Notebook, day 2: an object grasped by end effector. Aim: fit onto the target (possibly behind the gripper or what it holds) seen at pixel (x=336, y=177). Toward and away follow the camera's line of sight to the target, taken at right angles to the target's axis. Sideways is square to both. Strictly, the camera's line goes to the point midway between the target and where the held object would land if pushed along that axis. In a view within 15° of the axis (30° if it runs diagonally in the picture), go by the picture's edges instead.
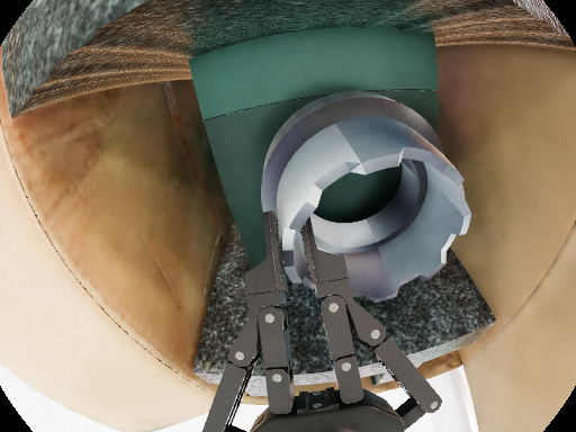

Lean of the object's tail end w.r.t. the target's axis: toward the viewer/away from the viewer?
away
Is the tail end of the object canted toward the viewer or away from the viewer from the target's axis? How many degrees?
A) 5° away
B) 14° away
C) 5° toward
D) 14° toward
A
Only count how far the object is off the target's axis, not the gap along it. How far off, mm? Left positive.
-9.3 mm
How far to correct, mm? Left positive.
9.3 mm
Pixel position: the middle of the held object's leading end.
[352, 180]
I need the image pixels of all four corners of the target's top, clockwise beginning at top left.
[186, 56], [434, 31], [416, 260], [258, 284]
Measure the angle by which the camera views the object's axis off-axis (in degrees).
34°
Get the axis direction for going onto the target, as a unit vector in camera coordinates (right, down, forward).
[0.00, -0.55, 0.84]
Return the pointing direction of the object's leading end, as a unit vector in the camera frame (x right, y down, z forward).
[-0.03, -0.61, 0.79]
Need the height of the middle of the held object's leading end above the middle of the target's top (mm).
16.8 mm
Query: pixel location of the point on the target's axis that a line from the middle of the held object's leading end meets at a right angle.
[340, 187]
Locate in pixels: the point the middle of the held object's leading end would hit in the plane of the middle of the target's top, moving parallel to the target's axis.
[347, 171]
